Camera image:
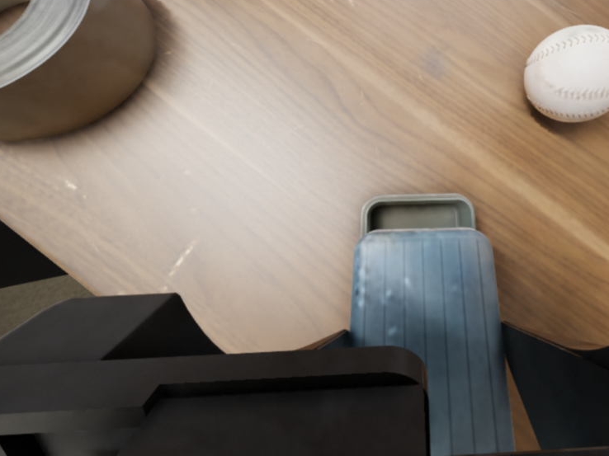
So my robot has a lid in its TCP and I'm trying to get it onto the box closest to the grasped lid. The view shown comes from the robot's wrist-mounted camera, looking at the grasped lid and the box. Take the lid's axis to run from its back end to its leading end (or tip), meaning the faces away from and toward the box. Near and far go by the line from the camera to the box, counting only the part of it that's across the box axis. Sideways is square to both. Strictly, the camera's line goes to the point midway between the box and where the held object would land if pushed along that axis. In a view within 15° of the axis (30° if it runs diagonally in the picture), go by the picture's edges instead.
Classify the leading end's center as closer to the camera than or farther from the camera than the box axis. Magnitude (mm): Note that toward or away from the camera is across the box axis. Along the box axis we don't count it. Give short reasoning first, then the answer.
Leading end at (425, 345), box at (423, 292)
Gap along the axis ≈ 17.5 mm
Pushed straight on, it lands at (419, 331)
Its miss has a component of 29.5 px farther from the camera
Scale that way ≈ 1.76 px/mm
Offset = 29.5 / 1.76 = 16.8 mm
Answer: farther, 16.8 mm

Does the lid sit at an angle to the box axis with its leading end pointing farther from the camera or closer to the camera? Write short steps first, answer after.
Leading end at (425, 345)
20 mm back along its center line: (426, 360)
If it were straight, that would be at (433, 365)
The difference has a component of 7.8 px closer to the camera
At about 2.35 px/mm, that's 7.8 / 2.35 = 3.3 mm
Its back end leans asin(3.3 / 20) = 9° that way, so its leading end points farther from the camera
Answer: farther

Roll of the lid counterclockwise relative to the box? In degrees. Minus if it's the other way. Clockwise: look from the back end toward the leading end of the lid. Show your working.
Across its leading end, its midline runs from (352, 347) to (497, 342)
Matched to the box, that would run from (352, 348) to (497, 341)
So it's rolled about 1° clockwise
Answer: -1

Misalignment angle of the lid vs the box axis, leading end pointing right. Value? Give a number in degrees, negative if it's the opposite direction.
5
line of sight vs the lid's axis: 17 degrees
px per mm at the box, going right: 1.7
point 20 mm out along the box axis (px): (430, 303)
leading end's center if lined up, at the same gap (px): (429, 301)
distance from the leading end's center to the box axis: 20.9 mm
